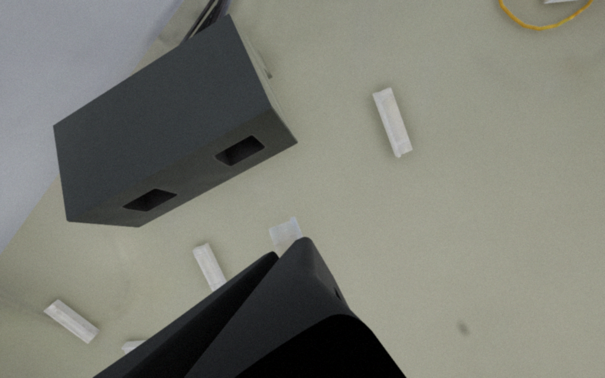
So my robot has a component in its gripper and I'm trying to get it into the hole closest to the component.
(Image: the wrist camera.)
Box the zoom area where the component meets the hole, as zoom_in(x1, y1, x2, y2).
zoom_in(160, 120, 320, 280)
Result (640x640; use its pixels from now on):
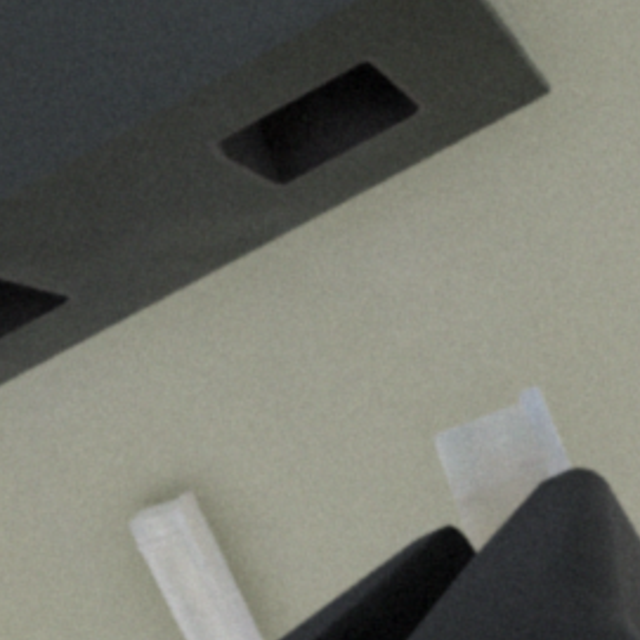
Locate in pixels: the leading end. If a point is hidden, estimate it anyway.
(485, 413)
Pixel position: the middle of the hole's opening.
(320, 127)
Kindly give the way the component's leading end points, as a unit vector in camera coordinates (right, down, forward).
[-0.38, -0.87, 0.33]
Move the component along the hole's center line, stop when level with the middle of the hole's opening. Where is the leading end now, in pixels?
(373, 136)
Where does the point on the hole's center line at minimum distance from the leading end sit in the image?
(434, 420)
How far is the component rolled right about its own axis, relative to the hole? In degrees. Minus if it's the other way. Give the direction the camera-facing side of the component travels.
19
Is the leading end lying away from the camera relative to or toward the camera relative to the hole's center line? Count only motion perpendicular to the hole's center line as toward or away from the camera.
Away
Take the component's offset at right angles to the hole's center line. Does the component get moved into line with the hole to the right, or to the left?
left
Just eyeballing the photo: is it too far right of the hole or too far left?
It's too far right.
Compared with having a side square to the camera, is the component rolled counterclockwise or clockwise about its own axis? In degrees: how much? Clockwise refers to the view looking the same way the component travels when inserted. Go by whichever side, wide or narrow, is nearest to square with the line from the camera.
Clockwise, 3°
